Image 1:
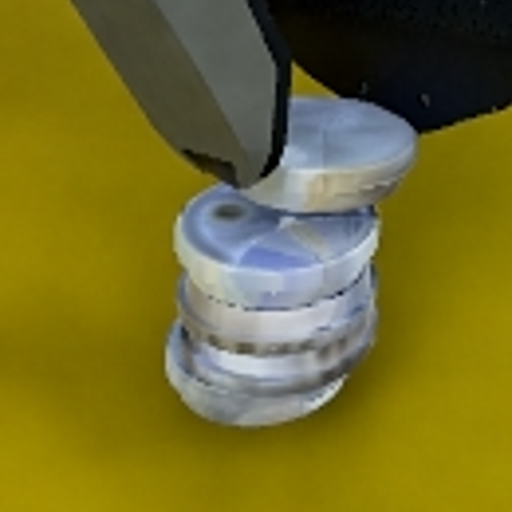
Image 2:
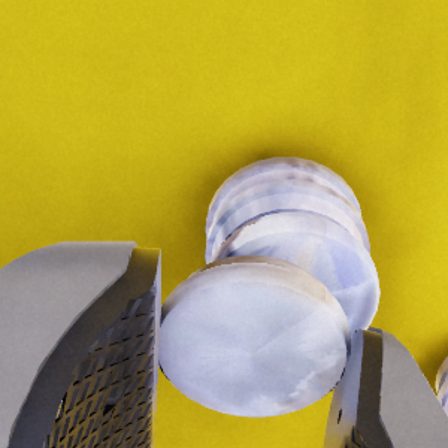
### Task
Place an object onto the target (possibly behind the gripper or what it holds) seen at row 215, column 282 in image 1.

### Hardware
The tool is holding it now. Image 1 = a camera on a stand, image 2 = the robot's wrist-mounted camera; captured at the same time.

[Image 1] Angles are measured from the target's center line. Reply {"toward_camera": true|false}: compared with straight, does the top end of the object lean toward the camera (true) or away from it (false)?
{"toward_camera": false}
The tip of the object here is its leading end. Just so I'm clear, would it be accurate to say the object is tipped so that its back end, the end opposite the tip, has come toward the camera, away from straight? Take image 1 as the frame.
No
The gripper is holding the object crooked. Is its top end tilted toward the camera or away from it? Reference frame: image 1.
away
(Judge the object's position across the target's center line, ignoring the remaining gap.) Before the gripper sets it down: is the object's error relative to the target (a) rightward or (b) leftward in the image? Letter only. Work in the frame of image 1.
a
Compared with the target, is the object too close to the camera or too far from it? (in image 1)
Too far
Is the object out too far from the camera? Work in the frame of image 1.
Yes
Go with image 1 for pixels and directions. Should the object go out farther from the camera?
No
